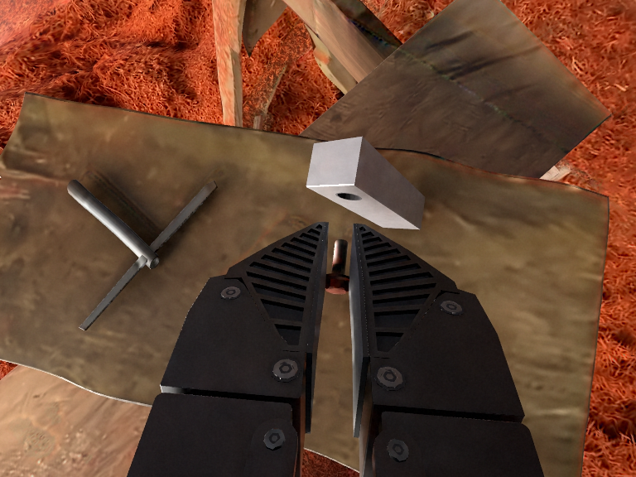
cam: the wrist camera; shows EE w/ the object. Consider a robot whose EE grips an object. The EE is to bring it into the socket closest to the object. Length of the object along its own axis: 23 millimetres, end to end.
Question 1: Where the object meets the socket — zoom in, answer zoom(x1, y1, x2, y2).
zoom(290, 180, 430, 320)
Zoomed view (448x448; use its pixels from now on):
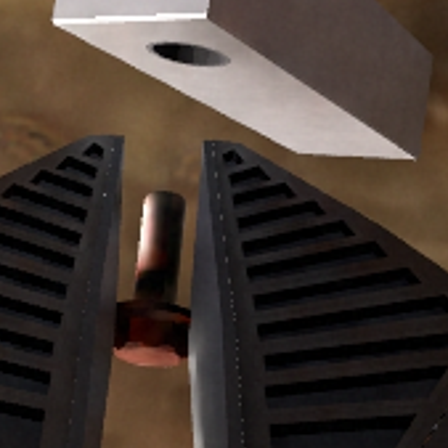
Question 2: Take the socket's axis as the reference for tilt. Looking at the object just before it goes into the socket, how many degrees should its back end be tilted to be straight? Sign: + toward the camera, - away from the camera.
-19°
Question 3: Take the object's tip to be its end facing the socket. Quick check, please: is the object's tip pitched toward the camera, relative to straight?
No
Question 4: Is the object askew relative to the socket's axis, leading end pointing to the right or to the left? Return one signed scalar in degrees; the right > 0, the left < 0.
-4
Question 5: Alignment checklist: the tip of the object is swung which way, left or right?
left
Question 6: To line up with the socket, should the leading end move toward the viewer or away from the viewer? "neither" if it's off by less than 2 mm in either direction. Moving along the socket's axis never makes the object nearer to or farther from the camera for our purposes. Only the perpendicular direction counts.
Toward
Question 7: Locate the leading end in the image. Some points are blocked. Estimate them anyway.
(166, 197)
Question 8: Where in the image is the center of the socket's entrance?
(188, 54)
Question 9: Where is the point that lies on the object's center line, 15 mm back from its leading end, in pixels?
(157, 302)
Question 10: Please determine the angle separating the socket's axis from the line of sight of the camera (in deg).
75
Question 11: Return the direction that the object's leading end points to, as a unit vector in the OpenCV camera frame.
[0.11, -0.89, 0.43]
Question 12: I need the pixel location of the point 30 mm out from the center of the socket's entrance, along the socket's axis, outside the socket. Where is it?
(150, 283)
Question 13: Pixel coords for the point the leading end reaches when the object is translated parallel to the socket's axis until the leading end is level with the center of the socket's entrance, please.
(187, 70)
